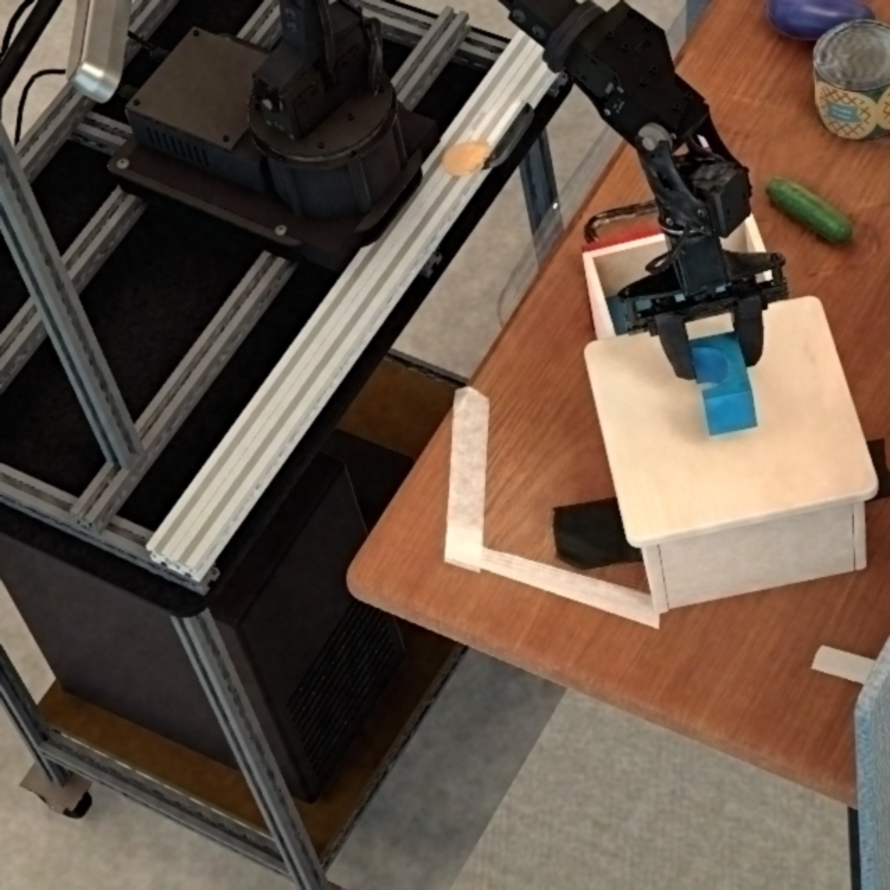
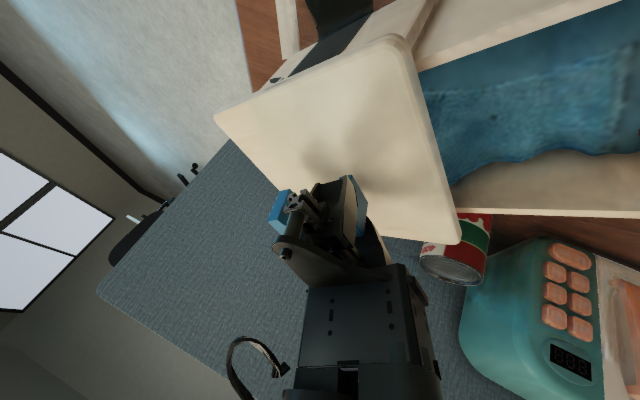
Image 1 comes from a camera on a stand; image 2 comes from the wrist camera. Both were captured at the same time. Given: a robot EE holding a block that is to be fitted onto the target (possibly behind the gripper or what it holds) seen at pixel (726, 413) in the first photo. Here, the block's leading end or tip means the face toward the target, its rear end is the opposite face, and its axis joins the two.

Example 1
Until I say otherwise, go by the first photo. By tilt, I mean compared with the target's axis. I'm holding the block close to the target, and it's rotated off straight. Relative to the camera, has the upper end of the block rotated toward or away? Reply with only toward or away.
away
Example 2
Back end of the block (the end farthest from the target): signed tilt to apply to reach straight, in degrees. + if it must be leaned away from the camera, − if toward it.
-15°
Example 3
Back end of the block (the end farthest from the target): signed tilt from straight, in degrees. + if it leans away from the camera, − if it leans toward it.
15°
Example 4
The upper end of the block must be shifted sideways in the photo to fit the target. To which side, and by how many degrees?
Right, 2°
